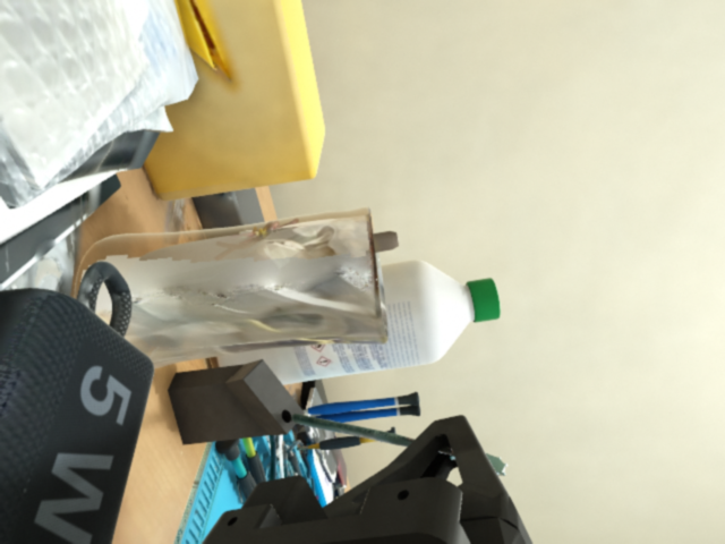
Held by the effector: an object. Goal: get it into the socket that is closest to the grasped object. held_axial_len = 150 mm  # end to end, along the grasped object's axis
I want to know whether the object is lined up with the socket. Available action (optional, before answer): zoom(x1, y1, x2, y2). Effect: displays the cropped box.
zoom(240, 350, 360, 470)
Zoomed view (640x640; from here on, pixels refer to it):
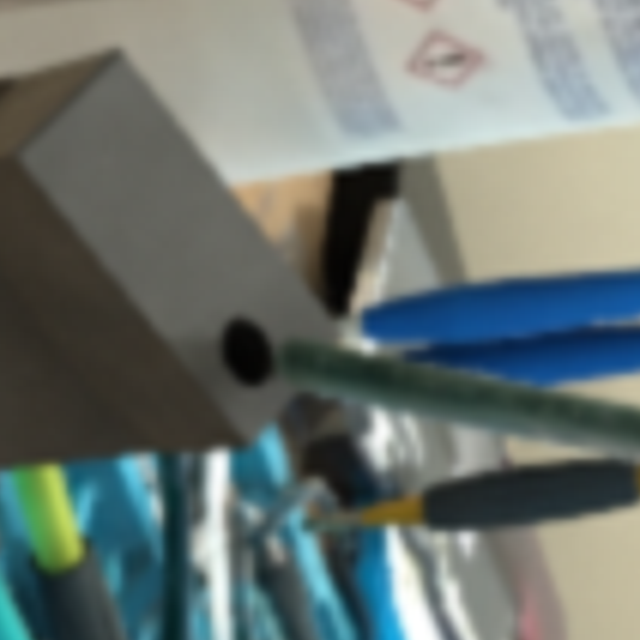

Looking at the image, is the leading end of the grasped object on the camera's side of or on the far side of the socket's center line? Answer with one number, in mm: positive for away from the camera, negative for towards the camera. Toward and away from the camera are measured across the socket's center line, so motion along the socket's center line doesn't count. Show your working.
Leading end at [287, 361], socket at [247, 351]
Gap along the axis ≈ 1.6 mm
Pushed straight in, it lands at [279, 361]
Its miss has a component of 32.5 px away from the camera
Scale that way ≈ 7.63 px/mm
Offset = 32.5 / 7.63 = 4.3 mm
So: +4.3

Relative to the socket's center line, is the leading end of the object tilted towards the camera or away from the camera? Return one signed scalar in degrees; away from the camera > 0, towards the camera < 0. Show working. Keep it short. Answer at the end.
Leading end at [287, 361]
50 mm back along its center line: [543, 423]
If it were straight, that would be at [562, 336]
The difference has a component of 20.6 px towards the camera
At about 8.05 px/mm, that's 20.6 / 8.05 = 2.6 mm
Its back end leans asin(2.6 / 50) = 3° that way, so its leading end points away from the camera
So: +3

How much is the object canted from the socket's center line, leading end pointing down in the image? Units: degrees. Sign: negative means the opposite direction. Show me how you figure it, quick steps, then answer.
Leading end at [287, 361]
50 mm back along its center line: [543, 423]
If it were straight, that would be at [562, 336]
The difference has a component of 84.5 px down in the image
At about 10.78 px/mm, that's 84.5 / 10.78 = 7.8 mm
Its back end leans asin(7.8 / 50) = 9° that way, so its leading end points up in the image
So: -9
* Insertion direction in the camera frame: [-0.65, 0.28, 0.71]
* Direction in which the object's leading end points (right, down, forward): [-0.62, 0.13, 0.78]
